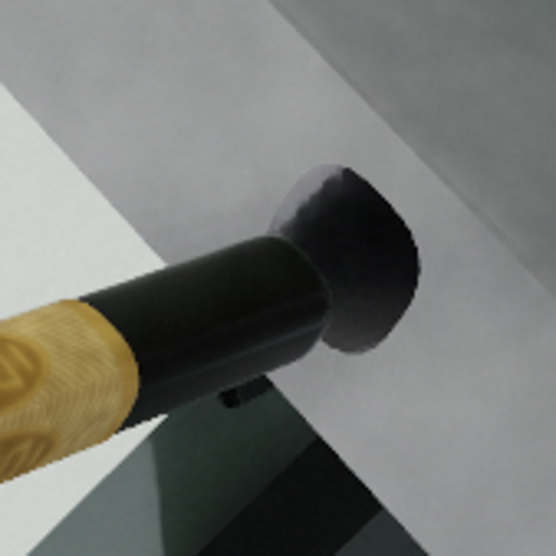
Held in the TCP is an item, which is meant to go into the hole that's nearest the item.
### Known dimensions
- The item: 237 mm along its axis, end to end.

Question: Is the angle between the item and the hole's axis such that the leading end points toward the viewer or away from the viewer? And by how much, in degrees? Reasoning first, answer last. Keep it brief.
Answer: If it were straight, the item would be seen about 40° from end-on
It's seen about 40° from end-on
Its rear end leans 40 - 40 = 0°
So: 0°

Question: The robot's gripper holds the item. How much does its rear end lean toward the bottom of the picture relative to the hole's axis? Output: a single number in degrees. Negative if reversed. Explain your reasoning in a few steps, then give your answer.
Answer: Leading end at [286, 295]
10 mm back along its center line: [172, 337]
If it were straight, that would be at [170, 335]
The difference has a component of 2.7 px toward the bottom of the picture
At about 18.94 px/mm, that's 2.7 / 18.94 = 0.1 mm
Its rear end leans asin(0.1 / 10) = 1° that way, so its leading end points toward the top of the picture
So: 1

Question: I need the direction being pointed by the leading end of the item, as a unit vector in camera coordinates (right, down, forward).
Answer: [0.62, -0.22, 0.75]

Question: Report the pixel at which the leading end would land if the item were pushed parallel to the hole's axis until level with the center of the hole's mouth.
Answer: [379, 263]

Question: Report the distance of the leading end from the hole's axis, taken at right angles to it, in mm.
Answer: 2.8 mm
